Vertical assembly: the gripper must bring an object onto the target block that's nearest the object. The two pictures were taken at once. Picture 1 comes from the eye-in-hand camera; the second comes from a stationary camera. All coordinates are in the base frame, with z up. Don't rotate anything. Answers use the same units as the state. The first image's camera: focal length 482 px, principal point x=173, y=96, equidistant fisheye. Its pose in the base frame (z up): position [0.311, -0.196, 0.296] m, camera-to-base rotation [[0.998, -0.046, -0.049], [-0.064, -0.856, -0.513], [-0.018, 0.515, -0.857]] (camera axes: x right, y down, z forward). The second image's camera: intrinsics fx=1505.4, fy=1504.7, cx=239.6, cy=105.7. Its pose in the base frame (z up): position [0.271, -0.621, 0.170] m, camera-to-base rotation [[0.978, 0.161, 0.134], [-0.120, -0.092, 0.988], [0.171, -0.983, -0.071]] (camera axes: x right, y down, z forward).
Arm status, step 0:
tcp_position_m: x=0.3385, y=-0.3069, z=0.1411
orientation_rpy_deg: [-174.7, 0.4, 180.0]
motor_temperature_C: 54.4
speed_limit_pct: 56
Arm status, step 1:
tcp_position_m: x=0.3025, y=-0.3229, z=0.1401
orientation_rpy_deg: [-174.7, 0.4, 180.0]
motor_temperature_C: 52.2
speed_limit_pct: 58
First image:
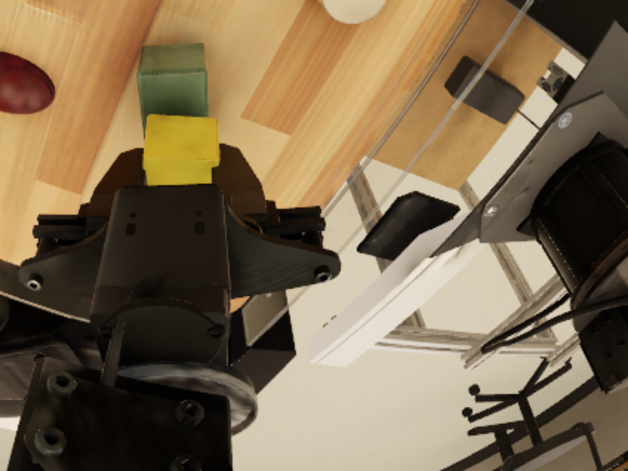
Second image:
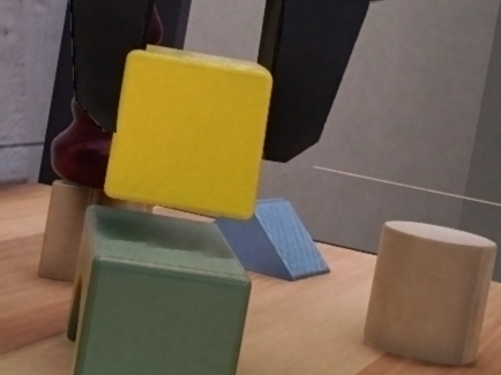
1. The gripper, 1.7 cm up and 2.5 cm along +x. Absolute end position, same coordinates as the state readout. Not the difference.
x=0.3275, y=-0.3229, z=0.1571
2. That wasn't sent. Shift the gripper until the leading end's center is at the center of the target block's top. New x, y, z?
x=0.3003, y=-0.3230, z=0.1318
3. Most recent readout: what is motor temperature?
52.2 C
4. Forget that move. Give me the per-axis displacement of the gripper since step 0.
x=-0.0360, y=-0.0160, z=-0.0010
